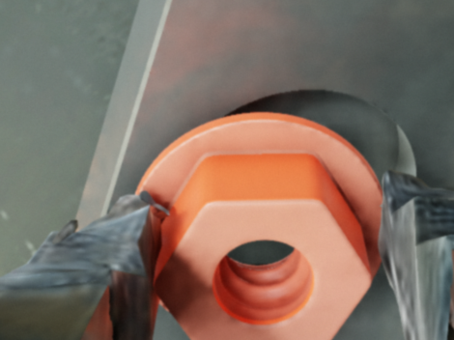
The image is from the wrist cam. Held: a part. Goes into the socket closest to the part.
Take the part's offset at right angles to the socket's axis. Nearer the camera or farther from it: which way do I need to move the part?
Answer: Farther from it.

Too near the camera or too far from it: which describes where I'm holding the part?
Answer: Too near the camera.

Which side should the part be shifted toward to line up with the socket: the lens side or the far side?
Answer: the far side

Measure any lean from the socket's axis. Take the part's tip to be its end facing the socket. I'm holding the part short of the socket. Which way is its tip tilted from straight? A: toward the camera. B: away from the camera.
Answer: B

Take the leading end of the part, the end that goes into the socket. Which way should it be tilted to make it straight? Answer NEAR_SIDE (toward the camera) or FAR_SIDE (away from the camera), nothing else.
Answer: NEAR_SIDE

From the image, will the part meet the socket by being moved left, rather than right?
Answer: No

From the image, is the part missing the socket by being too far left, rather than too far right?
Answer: Yes

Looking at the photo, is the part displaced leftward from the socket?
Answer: Yes

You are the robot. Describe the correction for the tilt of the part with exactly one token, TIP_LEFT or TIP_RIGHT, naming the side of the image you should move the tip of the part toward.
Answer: TIP_LEFT

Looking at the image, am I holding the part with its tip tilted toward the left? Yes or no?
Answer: No
